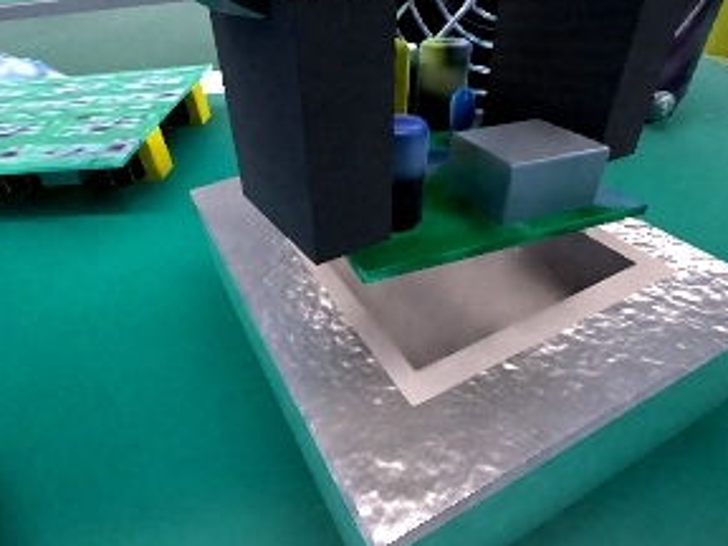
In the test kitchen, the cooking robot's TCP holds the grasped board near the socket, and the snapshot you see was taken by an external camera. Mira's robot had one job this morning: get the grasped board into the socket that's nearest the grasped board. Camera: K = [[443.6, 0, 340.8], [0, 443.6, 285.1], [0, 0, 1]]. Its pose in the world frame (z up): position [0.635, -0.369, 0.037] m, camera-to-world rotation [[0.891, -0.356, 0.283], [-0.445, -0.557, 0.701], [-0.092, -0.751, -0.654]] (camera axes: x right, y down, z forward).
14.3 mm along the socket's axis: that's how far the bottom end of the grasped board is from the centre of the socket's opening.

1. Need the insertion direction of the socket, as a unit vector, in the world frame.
[0.00, 0.00, -1.00]

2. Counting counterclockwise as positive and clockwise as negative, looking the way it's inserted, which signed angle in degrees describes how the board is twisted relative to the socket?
-6°

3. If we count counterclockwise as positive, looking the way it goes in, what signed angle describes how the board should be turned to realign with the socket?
6°

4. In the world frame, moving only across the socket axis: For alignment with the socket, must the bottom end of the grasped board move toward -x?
No

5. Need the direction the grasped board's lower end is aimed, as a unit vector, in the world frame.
[-0.09, -0.04, -1.00]

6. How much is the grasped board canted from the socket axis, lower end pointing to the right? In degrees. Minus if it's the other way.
-3

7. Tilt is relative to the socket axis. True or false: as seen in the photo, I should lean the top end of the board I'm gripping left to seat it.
True

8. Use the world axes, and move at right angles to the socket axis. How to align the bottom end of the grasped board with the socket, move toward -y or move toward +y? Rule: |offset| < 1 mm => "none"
+y

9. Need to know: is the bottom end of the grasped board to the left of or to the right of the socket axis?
Left

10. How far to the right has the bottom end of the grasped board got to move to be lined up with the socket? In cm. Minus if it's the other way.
0.26

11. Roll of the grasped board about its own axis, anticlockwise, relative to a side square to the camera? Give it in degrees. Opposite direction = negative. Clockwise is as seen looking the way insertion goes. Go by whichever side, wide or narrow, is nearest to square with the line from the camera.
29

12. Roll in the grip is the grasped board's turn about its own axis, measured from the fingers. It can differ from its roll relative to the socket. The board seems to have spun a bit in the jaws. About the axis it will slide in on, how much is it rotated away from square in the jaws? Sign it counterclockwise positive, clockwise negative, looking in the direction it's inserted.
-10°

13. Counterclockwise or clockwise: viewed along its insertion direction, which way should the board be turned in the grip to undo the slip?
It should be turned counterclockwise in the grip.

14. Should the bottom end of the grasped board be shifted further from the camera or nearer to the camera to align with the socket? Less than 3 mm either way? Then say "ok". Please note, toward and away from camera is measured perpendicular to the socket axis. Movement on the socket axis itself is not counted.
Further

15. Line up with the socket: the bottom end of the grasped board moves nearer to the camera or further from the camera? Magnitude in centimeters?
0.62 cm further
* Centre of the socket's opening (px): (427, 226)
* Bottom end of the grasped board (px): (413, 168)
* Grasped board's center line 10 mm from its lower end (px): (418, 97)
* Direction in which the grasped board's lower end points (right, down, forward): [0.03, 0.80, 0.60]
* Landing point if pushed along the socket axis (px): (412, 246)
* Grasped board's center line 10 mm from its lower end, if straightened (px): (414, 99)
